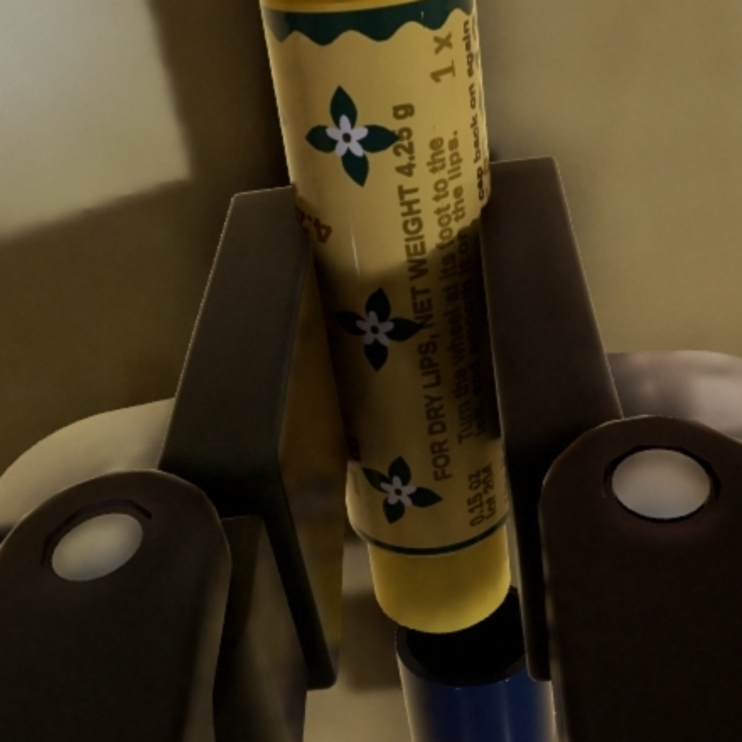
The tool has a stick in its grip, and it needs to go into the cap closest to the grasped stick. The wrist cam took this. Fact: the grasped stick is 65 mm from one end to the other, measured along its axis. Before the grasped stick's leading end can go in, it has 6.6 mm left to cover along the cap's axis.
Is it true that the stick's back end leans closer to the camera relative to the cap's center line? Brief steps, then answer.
If it were straight, the stick would be seen about 50° from end-on
It's seen about 46° from end-on
Its back end leans 50 - 46 = 4° closer to the camera, so its leading end points farther from the camera
=> yes
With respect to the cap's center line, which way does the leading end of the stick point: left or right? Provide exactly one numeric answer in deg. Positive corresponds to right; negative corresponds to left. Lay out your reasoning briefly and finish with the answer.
Leading end at (443, 592)
50 mm back along its center line: (382, 113)
If it were straight, that would be at (375, 103)
The difference has a component of 5.9 px right
At about 12.42 px/mm, that's 5.9 / 12.42 = 0.5 mm
Its back end leans asin(0.5 / 50) = 1° that way, so its leading end points left
=> -1
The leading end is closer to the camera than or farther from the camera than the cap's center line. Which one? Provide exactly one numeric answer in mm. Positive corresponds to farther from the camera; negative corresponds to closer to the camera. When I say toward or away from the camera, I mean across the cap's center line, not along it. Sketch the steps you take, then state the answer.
Leading end at (443, 592), cap at (470, 629)
Gap along the axis ≈ 6.6 mm
Pushed straight in, it lands at (451, 643)
Its miss has a component of 11.1 px closer to the camera
Scale that way ≈ 6.92 px/mm
Offset = 11.1 / 6.92 = 1.6 mm
=> -1.6
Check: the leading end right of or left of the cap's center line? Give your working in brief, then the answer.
Leading end at (443, 592), cap at (470, 629)
Gap along the axis ≈ 6.6 mm
Pushed straight in, it lands at (451, 643)
Its miss has a component of 20.8 px left
Scale that way ≈ 9.72 px/mm
Offset = 20.8 / 9.72 = 2.1 mm
=> left
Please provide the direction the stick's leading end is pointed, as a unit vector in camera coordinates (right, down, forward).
[0.11, 0.90, 0.43]
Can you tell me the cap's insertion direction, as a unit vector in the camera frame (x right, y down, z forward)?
[0.12, 0.92, 0.37]
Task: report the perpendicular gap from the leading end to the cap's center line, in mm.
2.7 mm
